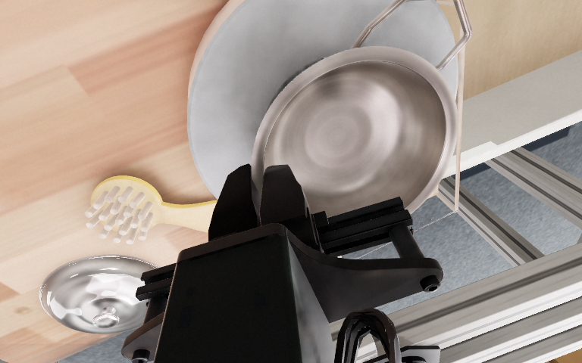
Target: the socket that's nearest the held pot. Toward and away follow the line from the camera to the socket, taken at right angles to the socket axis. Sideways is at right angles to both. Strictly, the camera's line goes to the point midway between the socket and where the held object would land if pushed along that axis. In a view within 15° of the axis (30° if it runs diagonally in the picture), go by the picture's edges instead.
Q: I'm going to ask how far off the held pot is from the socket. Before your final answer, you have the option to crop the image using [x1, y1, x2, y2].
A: [170, 0, 460, 290]
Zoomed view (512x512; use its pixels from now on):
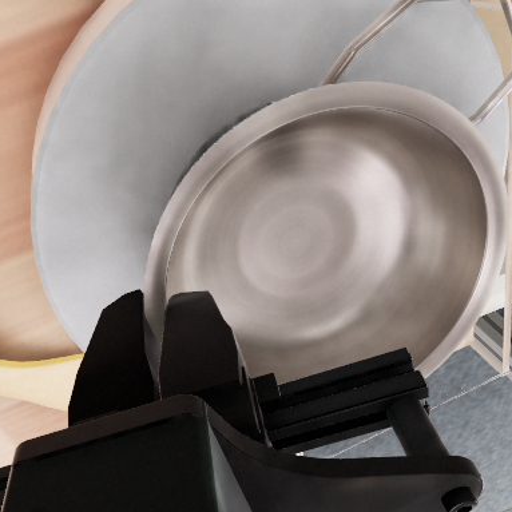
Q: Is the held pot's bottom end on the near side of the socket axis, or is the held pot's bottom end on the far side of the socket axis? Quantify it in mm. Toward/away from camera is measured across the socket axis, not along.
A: 0.4 mm to the far side
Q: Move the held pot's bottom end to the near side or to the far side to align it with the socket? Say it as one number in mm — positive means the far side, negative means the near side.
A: -0.4
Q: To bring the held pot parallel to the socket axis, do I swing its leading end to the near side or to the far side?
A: Near side
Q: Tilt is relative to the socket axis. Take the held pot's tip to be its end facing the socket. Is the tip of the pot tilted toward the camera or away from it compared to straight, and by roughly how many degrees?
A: Away from the camera, 5°
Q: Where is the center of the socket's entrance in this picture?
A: (288, 231)
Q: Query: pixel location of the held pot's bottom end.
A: (294, 242)
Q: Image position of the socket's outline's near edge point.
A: (209, 138)
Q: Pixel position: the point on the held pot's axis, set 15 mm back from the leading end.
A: (313, 263)
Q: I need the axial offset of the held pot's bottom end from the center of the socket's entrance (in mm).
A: 6.0
